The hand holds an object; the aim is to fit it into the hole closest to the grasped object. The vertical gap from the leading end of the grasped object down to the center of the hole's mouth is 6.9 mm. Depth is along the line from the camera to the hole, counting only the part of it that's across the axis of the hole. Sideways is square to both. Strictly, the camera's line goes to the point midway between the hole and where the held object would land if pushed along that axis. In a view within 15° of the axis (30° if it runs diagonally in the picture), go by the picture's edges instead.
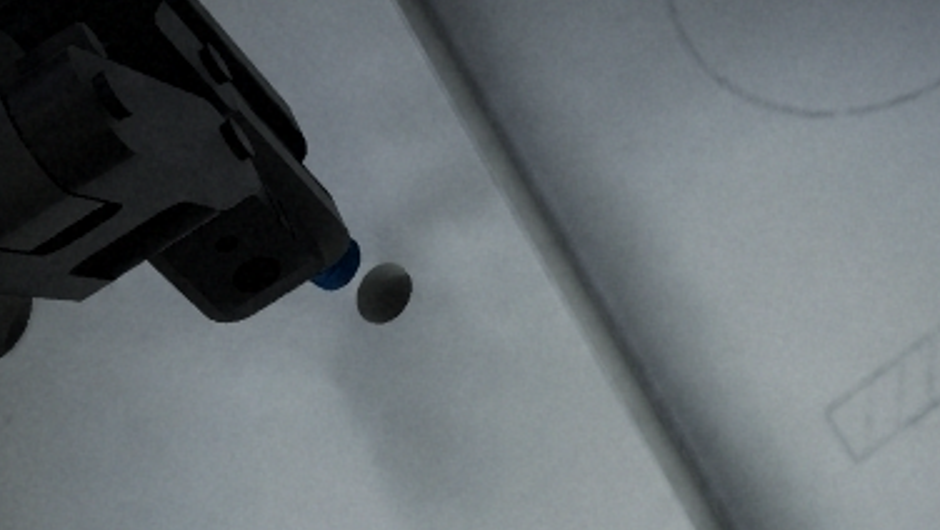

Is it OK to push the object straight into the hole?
Not yet. Swing the object's tail end 4 deg toward the bottom of the picture, pivoting on its leading end. Shift the object 0.42 cm to the near side. Then guide it straight in.
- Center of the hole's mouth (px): (383, 292)
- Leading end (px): (337, 264)
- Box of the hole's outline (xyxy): [356, 263, 410, 322]
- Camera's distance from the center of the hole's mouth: 36.7 cm
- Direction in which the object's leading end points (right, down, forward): [0.46, 0.38, 0.80]
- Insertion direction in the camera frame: [0.47, 0.31, 0.83]
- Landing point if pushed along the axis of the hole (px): (364, 280)
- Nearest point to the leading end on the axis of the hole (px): (357, 276)
